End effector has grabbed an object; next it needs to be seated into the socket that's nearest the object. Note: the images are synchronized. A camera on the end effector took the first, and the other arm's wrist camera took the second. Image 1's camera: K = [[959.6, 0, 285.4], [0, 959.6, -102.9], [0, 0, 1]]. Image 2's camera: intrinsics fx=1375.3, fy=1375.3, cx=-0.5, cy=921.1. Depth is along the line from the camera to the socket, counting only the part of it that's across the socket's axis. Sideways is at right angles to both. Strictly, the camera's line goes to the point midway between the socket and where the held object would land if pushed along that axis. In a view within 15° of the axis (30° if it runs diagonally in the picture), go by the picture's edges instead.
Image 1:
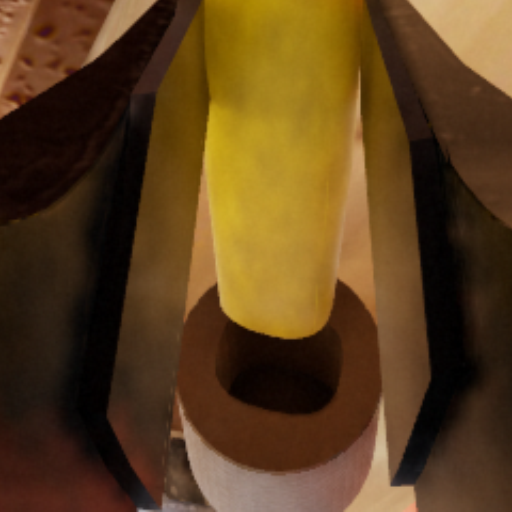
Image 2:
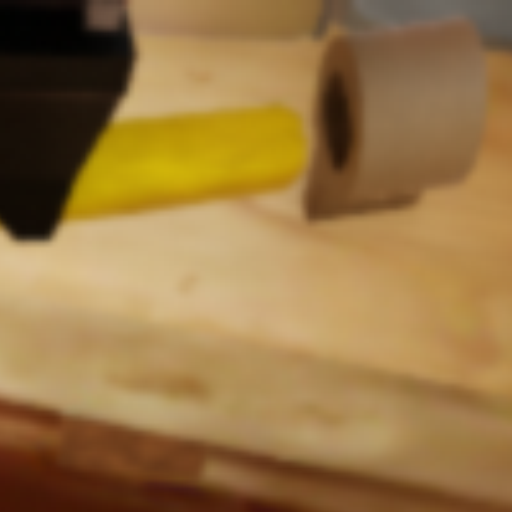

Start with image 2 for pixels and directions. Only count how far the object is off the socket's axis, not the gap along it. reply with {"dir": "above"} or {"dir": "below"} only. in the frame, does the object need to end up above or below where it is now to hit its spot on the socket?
{"dir": "above"}

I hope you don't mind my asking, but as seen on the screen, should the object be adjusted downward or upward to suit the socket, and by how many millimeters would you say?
Upward, 4.8 mm

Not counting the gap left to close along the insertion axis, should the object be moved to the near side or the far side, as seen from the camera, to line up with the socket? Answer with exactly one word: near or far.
near
